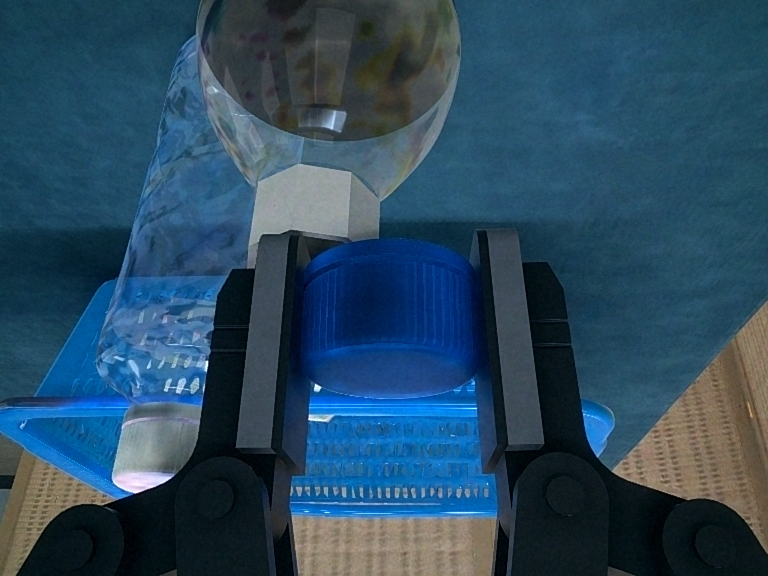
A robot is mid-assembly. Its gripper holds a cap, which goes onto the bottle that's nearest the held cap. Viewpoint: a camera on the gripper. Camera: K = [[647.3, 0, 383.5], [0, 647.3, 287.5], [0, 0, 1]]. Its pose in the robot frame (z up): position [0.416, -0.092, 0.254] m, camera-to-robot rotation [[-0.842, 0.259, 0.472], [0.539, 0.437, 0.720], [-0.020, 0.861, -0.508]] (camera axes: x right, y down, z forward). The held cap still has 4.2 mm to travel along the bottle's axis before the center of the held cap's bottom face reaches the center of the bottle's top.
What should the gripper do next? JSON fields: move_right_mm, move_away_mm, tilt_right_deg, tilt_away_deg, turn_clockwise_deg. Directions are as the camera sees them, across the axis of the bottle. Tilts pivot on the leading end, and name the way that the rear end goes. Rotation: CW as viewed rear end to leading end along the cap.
{"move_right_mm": -14.4, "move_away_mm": 4.5, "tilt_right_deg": -1, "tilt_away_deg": -5, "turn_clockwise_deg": 0}
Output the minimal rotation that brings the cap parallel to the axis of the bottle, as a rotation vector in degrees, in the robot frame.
[5, -2, 0]
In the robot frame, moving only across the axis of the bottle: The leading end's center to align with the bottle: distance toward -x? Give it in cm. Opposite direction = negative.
-1.42
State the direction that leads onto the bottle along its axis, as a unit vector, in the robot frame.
[0.00, 0.00, -1.00]
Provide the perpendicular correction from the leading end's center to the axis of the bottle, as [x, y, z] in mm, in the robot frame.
[14.2, -5.0, 0.0]
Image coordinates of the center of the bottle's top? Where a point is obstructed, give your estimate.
(311, 268)
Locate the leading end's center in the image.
(389, 280)
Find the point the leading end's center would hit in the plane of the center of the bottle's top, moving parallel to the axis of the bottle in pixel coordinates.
(390, 260)
